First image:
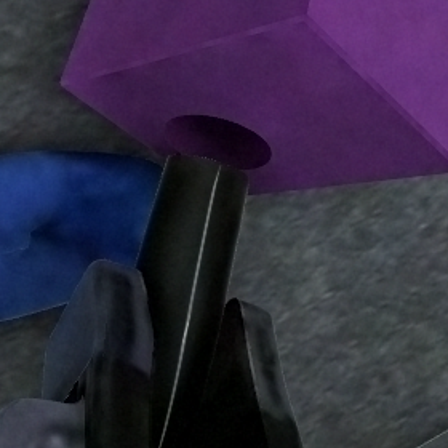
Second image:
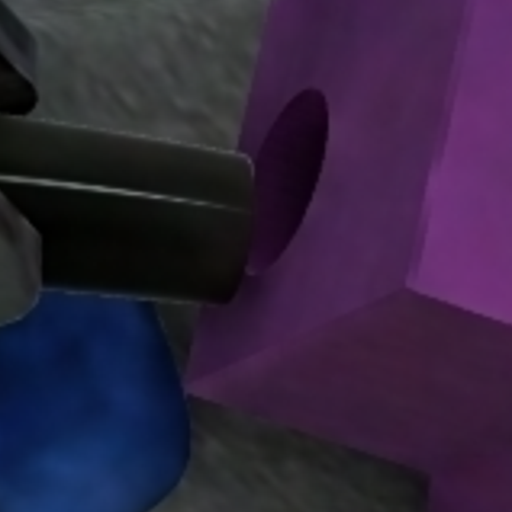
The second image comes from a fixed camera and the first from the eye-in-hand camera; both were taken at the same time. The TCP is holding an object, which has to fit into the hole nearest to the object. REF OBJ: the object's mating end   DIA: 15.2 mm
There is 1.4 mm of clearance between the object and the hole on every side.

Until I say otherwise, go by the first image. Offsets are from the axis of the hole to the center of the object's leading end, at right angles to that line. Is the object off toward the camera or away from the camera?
away from the camera
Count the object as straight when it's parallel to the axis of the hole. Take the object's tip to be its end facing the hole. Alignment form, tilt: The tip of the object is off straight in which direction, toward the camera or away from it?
The tip is off straight by 13° toward the camera.
